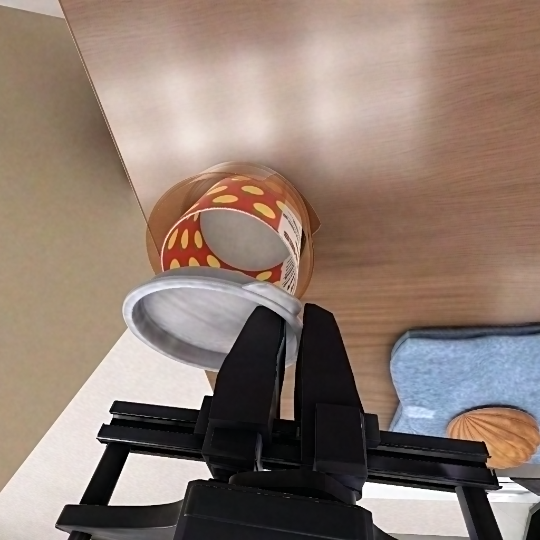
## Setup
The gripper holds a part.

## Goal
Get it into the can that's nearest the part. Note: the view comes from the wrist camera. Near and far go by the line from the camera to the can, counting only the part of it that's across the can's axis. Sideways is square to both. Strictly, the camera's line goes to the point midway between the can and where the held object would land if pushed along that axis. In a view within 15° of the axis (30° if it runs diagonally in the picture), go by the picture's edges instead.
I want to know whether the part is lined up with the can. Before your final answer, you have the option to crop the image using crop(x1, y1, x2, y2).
crop(70, 190, 360, 480)
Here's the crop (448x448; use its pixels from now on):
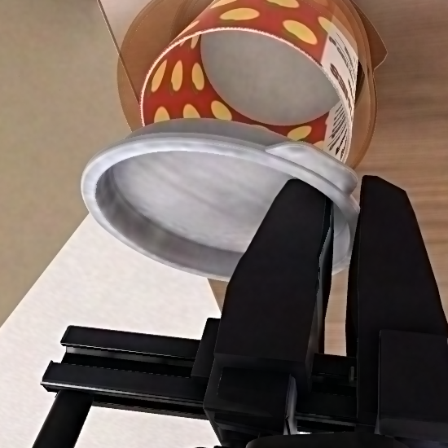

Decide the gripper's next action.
Tilt the part's rear end 8° to the left and 17° nearer to the camera, pivoting on its leading end. Move the part 4.4 mm to the left and 2.5 mm nearer to the camera. Then slide it straight in.
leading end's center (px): (233, 195)
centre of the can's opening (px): (243, 129)
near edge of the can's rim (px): (281, 40)
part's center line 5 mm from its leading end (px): (228, 213)
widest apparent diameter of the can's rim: 211 px
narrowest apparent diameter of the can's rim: 172 px
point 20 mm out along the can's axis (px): (224, 170)
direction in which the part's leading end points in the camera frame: [0.11, -0.76, 0.64]
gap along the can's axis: 24.3 mm
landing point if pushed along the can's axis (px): (254, 142)
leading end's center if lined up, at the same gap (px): (219, 181)
